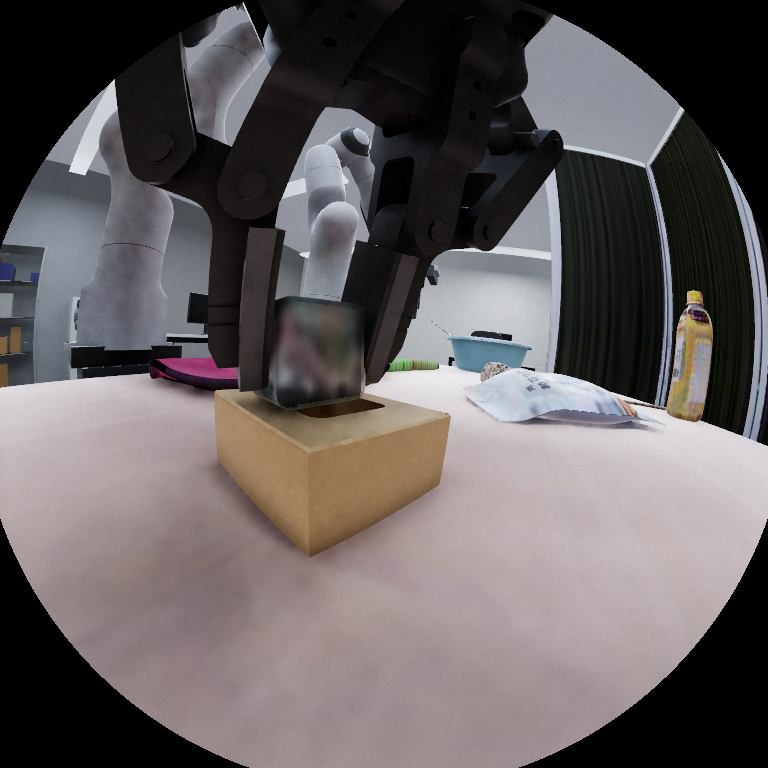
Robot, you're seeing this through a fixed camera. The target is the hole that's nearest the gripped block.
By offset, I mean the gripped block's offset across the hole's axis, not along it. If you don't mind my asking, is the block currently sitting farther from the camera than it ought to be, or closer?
closer

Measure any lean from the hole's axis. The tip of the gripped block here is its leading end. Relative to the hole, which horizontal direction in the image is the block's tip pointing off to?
Right

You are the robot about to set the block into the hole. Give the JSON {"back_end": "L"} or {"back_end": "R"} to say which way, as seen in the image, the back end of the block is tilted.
{"back_end": "L"}

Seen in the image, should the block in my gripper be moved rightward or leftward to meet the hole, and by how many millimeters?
Rightward, 5.1 mm
